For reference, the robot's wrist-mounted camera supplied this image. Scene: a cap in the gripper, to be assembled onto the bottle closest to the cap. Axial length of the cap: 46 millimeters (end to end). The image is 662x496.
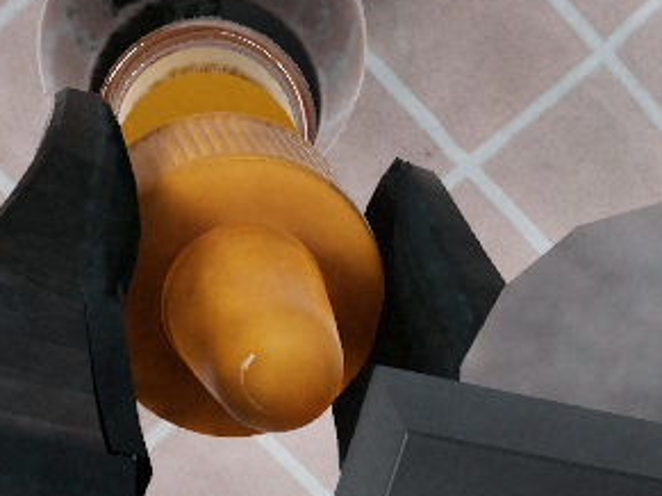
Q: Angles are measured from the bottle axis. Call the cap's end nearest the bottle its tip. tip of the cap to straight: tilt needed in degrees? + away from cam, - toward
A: -4°
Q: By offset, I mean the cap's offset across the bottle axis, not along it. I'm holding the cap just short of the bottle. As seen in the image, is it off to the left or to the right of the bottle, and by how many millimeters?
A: To the right, 0.7 mm
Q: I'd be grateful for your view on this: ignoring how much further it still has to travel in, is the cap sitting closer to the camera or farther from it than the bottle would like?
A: closer
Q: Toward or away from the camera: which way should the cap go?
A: Away from the camera
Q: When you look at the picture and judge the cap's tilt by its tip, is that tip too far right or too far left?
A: The tip is too far left.
